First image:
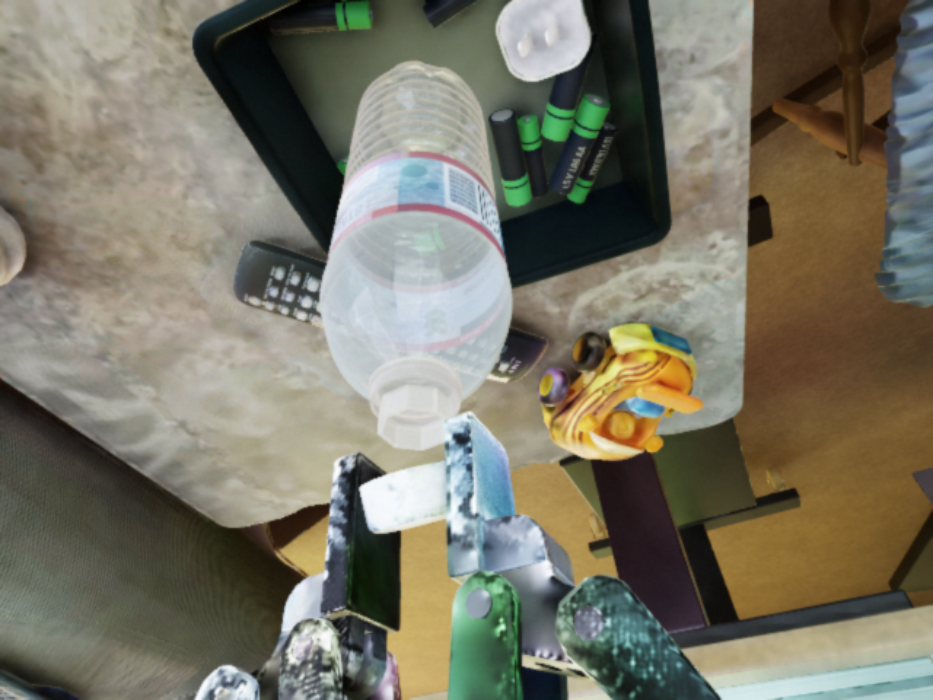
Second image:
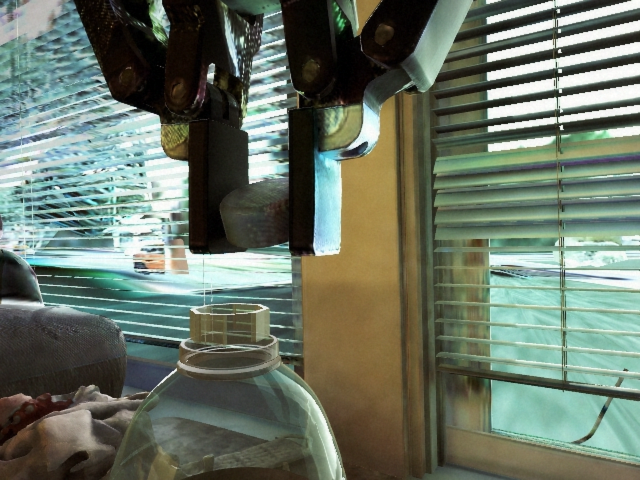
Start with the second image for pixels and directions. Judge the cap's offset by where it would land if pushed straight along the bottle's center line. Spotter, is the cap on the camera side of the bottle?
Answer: No
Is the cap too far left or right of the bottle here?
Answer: right
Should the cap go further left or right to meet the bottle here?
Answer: left
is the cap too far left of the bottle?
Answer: no
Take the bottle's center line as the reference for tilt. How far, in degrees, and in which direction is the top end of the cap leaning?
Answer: 14° to the left
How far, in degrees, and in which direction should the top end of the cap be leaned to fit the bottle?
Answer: 14° to the right
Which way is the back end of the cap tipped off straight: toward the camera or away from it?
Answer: The back end is tipped toward the camera.
